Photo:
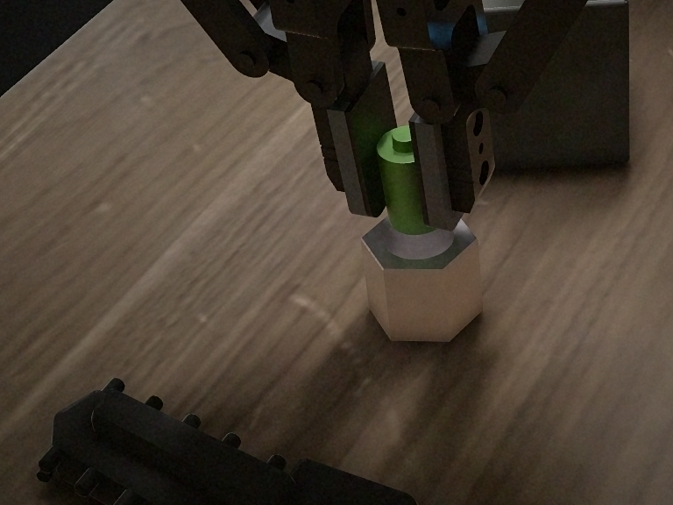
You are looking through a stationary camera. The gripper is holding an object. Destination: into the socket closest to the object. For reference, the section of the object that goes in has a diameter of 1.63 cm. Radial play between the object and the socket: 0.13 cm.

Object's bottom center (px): (418, 216)
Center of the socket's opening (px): (418, 237)
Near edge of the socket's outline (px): (420, 259)
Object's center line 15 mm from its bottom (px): (411, 172)
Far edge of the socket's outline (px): (416, 217)
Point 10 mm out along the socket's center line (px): (415, 207)
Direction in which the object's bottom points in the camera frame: [0.15, 0.75, 0.64]
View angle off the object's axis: 50.8 degrees
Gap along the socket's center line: 3.9 mm
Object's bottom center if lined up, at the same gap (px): (417, 226)
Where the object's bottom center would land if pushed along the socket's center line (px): (419, 227)

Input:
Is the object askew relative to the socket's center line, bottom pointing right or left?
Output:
Right

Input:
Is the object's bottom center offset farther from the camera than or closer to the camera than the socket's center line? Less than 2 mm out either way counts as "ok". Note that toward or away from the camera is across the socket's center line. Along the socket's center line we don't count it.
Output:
Farther

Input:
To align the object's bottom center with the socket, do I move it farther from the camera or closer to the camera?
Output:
Closer

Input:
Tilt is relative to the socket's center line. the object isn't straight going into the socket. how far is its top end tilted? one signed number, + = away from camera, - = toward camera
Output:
-3.3°

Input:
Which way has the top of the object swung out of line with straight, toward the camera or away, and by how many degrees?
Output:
Toward the camera, 3.3°
